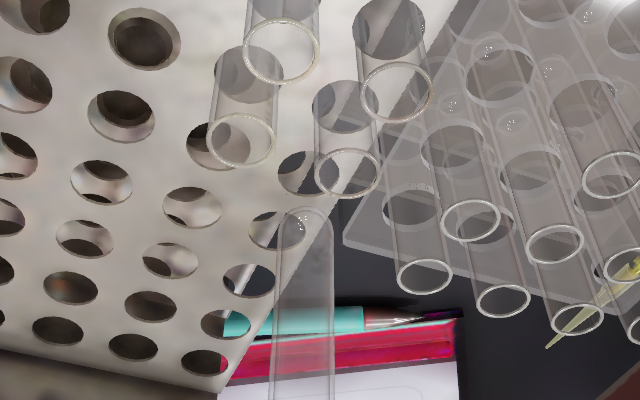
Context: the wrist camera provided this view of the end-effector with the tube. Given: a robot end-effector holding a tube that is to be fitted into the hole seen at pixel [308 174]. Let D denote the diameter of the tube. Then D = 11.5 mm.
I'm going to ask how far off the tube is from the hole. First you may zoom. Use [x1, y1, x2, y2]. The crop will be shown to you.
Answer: [170, 110, 460, 400]
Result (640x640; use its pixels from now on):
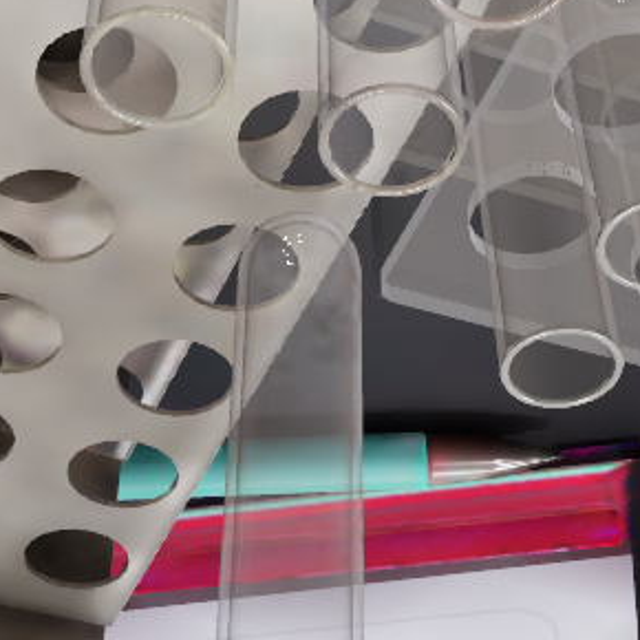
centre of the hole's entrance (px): (305, 142)
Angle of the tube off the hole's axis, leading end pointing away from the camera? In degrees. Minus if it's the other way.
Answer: -3
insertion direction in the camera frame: [-0.02, -0.69, 0.72]
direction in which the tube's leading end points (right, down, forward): [0.01, -0.73, 0.68]
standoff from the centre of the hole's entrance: 2 mm
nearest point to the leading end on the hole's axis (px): (305, 157)
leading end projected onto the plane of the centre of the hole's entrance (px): (301, 211)
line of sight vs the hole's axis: 42°
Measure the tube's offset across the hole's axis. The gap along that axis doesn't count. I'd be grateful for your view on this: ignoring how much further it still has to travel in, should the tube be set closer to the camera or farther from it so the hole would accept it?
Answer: closer
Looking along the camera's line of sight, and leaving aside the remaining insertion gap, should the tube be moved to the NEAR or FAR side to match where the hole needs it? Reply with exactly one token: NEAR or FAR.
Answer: NEAR
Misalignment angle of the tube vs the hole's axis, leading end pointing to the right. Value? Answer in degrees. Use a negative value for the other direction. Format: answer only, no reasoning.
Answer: 1
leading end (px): (301, 226)
